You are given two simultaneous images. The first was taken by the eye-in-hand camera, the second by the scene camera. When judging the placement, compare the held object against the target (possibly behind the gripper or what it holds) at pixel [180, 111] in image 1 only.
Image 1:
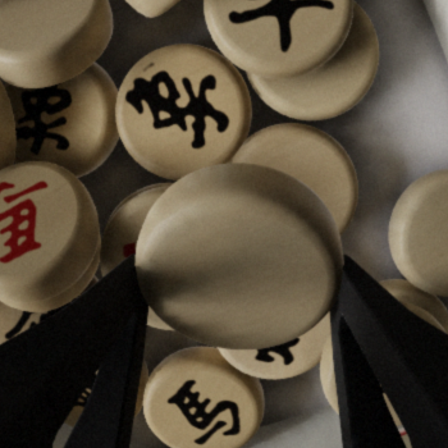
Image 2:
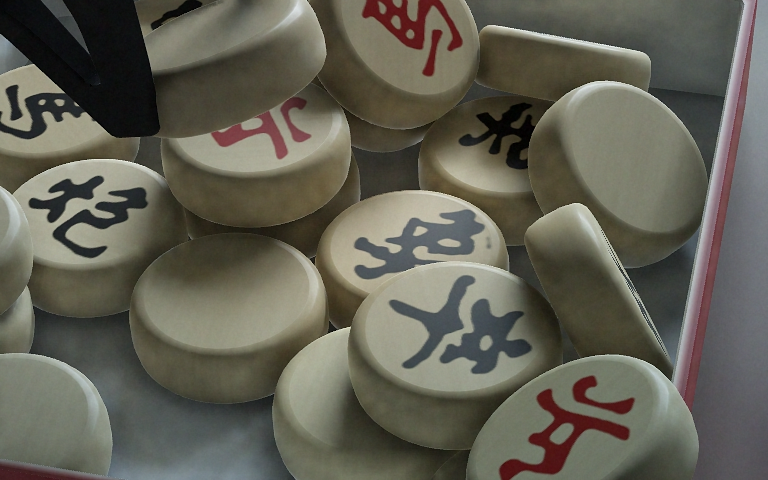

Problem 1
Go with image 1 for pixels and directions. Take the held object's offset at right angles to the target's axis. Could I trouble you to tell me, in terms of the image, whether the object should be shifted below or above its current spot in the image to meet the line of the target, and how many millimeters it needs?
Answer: Above, 32.1 mm

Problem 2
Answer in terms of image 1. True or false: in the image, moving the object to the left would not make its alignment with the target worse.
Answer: True

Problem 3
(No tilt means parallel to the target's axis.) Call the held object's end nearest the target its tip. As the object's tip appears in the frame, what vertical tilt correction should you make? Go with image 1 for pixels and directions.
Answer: Tip tilted down

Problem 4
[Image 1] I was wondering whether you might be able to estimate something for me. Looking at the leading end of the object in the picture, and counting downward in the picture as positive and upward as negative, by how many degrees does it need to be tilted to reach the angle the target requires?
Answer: +23°

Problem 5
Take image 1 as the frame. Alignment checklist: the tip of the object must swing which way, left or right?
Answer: left

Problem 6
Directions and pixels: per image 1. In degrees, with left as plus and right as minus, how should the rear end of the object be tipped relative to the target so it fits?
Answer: -2°

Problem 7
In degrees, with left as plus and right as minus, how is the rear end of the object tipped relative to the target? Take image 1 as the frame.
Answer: +2°
